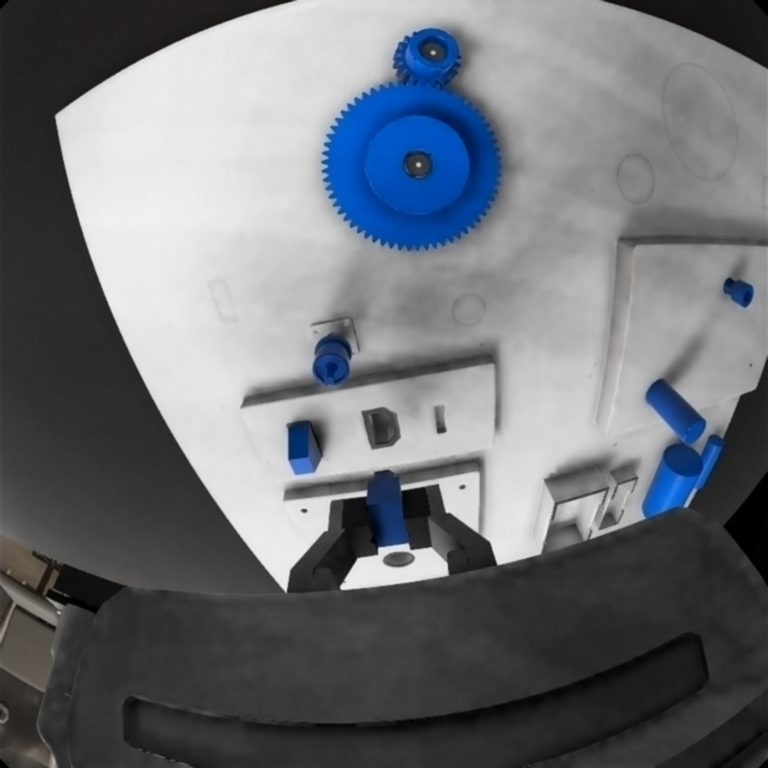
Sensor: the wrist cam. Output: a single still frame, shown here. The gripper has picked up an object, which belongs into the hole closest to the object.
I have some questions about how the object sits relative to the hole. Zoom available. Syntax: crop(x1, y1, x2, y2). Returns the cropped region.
crop(260, 350, 460, 550)
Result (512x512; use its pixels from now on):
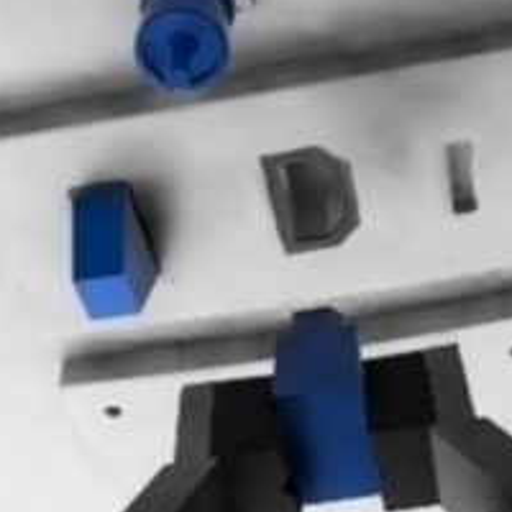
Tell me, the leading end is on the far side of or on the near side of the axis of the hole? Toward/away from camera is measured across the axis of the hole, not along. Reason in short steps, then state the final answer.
Leading end at (326, 349), hole at (313, 201)
Gap along the axis ≈ 27.4 mm
Pushed straight in, it lands at (316, 240)
Its miss has a component of 39.1 px to the far side
Scale that way ≈ 4.15 px/mm
Offset = 39.1 / 4.15 = 9.4 mm
Answer: Far side
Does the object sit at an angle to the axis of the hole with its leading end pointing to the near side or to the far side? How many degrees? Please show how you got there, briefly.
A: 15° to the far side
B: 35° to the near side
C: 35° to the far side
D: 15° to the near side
If it were straight, the object would be seen about 48° from end-on
It's seen about 33° from end-on
Its tail end leans 48 - 33 = 15° to the near side, so its leading end points to the far side
Answer: A
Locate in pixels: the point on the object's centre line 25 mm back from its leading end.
(330, 444)
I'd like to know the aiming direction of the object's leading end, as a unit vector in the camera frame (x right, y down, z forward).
[-0.02, -0.30, 0.95]
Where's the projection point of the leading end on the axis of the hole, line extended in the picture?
(322, 310)
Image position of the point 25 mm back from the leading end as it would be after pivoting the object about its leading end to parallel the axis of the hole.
(336, 473)
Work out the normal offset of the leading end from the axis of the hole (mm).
9.4 mm
